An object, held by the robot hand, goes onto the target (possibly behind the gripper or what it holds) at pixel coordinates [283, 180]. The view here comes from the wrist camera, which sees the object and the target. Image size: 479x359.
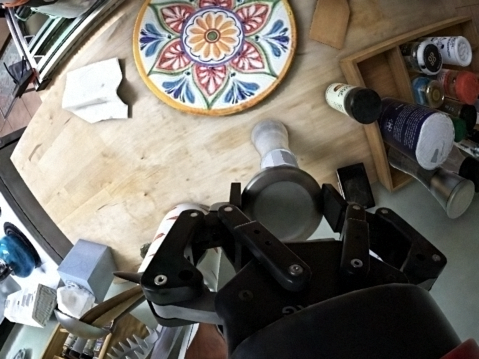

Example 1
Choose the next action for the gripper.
Swing the object's rear end 5° to the left and 14° further from the camera, pivoting on its leading end. Move the object 14.1 mm to the right and 5.6 mm further from the camera. Then slide it straight on.
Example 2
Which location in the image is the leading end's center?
[272, 190]
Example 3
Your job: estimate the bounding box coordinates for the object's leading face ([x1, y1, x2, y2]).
[248, 166, 295, 212]
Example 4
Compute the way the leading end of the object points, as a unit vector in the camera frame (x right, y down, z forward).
[0.01, -0.20, 0.98]
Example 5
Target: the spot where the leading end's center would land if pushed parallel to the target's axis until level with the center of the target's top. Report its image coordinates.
[270, 179]
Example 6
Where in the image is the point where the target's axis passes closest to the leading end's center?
[287, 191]
